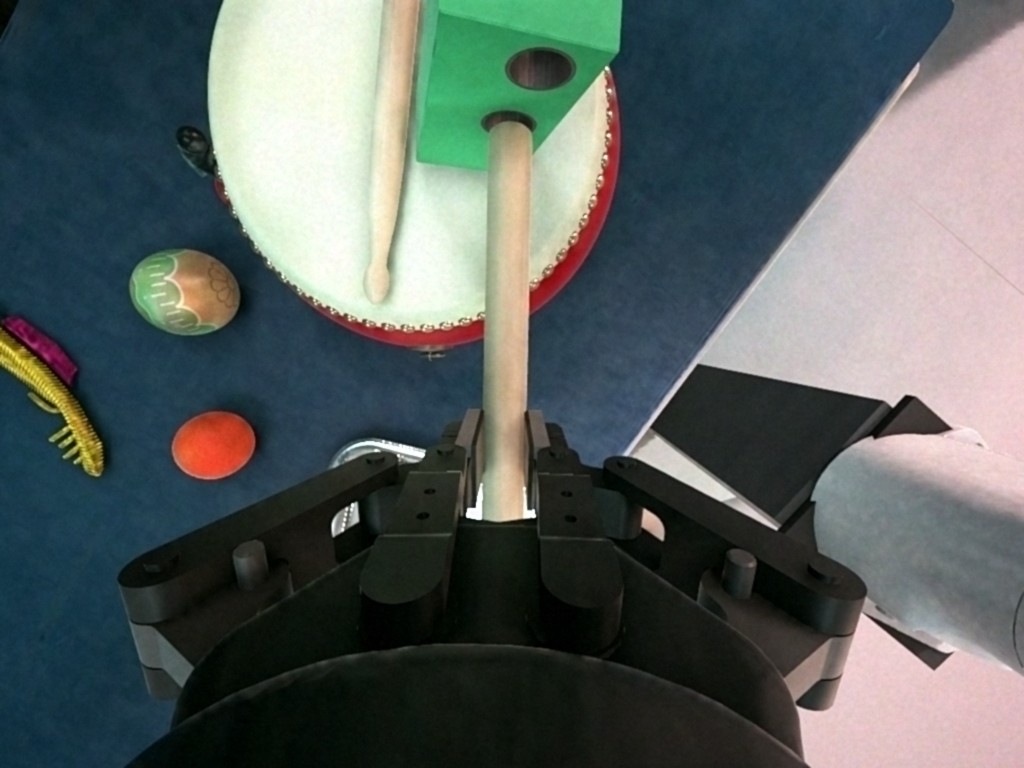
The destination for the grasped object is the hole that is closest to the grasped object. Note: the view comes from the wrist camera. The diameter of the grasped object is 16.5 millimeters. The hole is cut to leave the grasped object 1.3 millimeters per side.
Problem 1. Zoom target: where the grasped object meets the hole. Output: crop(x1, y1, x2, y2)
crop(430, 40, 690, 300)
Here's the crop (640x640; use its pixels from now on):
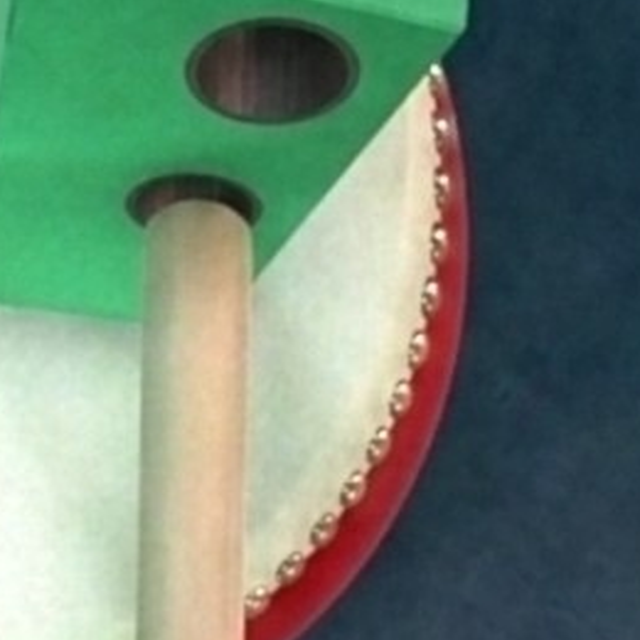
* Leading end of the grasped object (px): (198, 221)
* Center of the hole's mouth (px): (193, 208)
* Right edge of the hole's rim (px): (254, 211)
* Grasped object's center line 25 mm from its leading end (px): (194, 387)
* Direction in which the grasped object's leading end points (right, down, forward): [0.02, -1.00, -0.03]
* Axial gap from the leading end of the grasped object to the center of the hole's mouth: 5.2 mm
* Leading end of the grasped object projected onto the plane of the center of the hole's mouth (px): (199, 184)
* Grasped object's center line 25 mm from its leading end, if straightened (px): (193, 393)
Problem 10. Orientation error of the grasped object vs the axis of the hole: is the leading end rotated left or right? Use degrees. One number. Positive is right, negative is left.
0
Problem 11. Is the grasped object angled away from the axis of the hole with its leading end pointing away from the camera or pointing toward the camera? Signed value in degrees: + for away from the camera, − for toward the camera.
6
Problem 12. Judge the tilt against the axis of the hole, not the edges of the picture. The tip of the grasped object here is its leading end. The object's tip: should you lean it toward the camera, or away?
toward
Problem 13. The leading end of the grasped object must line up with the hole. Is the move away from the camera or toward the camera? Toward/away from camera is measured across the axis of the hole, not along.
Away
